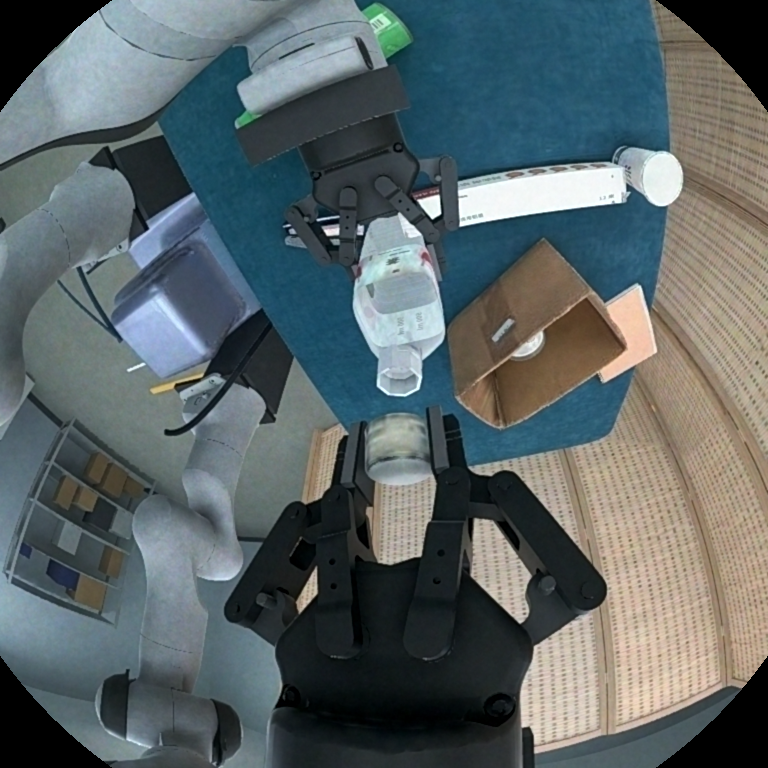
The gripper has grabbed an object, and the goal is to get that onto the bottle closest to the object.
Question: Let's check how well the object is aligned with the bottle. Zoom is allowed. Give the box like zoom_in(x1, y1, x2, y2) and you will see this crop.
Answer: zoom_in(300, 290, 490, 480)
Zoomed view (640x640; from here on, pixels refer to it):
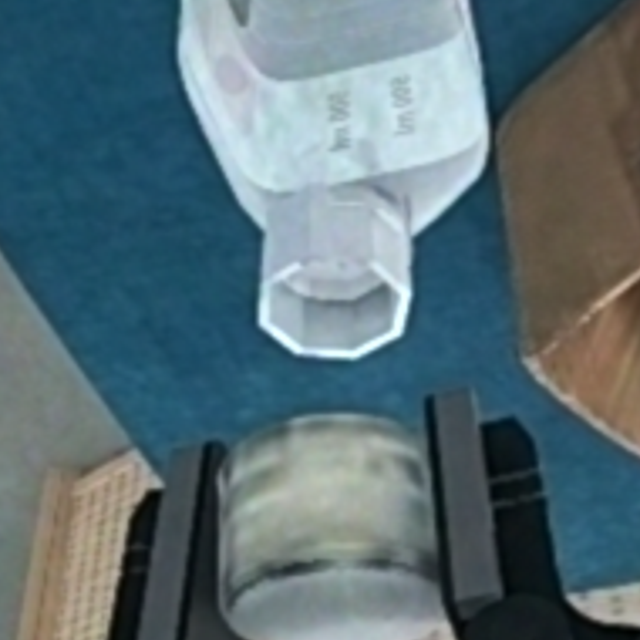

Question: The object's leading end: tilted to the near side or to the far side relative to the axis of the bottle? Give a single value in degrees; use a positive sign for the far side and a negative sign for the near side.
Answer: -2

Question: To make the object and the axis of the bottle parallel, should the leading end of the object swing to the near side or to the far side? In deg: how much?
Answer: far side, 2°

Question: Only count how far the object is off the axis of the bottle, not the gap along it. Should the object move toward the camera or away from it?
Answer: away

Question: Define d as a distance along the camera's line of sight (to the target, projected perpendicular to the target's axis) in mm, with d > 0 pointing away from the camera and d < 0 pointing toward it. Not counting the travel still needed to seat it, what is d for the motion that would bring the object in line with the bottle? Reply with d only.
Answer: 6.3

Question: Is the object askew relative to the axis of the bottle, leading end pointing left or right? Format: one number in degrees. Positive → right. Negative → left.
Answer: -3

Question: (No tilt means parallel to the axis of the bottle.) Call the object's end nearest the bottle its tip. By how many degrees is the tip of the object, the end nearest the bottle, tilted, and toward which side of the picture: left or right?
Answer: 3° to the left
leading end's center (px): [332, 479]
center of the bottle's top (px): [333, 308]
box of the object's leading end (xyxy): [218, 412, 446, 535]
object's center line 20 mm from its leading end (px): [339, 606]
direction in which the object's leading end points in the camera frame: [-0.02, -0.76, 0.65]
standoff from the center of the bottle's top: 38.9 mm
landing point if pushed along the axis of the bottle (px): [331, 282]
